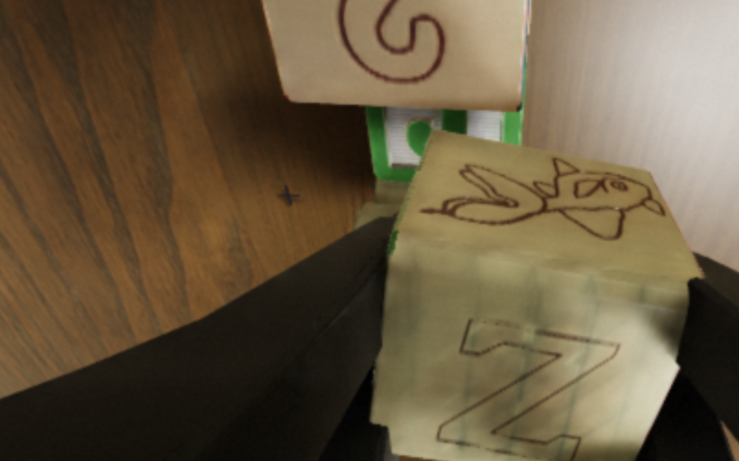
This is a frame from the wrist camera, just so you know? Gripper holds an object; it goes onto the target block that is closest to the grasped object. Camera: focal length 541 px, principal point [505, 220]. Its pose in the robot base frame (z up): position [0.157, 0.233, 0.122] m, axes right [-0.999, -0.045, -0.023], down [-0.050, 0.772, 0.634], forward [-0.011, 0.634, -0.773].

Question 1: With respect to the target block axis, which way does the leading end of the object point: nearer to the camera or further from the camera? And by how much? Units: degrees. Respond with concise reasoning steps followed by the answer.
If it were straight, the object would be seen about 41° from end-on
It's seen about 31° from end-on
Its rear end leans 41 - 31 = 10° nearer to the camera, so its leading end points further from the camera
So: 10° further
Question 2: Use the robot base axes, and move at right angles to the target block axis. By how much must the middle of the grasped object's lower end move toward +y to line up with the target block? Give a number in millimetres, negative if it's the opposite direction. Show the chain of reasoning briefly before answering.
Move to the right ≈ -14.8 mm, along [-1.00, 0.08, 0.00]
Move further from the camera ≈ -0.4 mm, along [0.08, 1.00, 0.00]
y: -14.8 × 0.08 + -0.4 × 1.0 = -1.6 mm
So: -1.6
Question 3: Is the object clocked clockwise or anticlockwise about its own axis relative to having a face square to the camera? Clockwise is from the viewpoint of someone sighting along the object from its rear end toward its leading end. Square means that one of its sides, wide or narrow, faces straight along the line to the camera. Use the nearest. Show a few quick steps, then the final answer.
Across its leading end, its midline runs from [420, 218] to [616, 253]
Square to the camera, that would run from [420, 237] to [620, 235]
So it's rolled about 13° clockwise
So: Clockwise
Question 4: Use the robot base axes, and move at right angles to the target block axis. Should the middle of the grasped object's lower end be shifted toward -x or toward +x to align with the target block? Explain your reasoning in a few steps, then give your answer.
Move to the right ≈ -14.8 mm, along [-1.00, 0.08, 0.00]
Move further from the camera ≈ -0.4 mm, along [0.08, 1.00, 0.00]
x: -14.8 × -1.0 + -0.4 × 0.08 = 14.8 mm
So: +x
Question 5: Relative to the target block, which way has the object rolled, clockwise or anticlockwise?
Clockwise
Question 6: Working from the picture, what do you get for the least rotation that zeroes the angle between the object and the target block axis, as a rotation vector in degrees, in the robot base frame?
[-10, 0, 0]
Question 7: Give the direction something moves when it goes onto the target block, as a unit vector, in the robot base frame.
[0.00, 0.00, -1.00]
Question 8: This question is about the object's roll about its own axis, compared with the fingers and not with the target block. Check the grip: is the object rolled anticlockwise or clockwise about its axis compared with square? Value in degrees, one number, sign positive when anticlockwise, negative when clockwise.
-9
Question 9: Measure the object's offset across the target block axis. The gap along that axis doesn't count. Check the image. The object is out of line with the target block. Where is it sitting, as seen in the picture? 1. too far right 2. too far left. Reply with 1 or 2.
1
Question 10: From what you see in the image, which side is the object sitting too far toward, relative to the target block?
The right
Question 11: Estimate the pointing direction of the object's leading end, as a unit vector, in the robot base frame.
[0.00, 0.18, -0.98]
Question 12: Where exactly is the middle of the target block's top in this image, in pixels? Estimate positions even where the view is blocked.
[444, 122]
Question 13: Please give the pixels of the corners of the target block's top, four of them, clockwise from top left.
[353, 40], [529, 49], [518, 189], [373, 182]
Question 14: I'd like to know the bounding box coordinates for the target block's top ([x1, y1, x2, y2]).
[353, 40, 529, 189]
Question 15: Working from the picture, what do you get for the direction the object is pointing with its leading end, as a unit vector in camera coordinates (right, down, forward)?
[0.02, -0.49, 0.87]
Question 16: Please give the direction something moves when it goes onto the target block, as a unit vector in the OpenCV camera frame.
[0.02, -0.63, 0.77]
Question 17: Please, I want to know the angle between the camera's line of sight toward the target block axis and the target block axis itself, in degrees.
30
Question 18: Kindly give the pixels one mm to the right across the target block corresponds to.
5.2
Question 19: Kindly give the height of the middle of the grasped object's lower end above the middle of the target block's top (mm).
30.6
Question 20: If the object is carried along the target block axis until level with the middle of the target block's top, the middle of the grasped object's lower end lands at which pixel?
[520, 133]
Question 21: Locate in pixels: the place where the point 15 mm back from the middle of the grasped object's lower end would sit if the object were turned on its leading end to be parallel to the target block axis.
[519, 312]
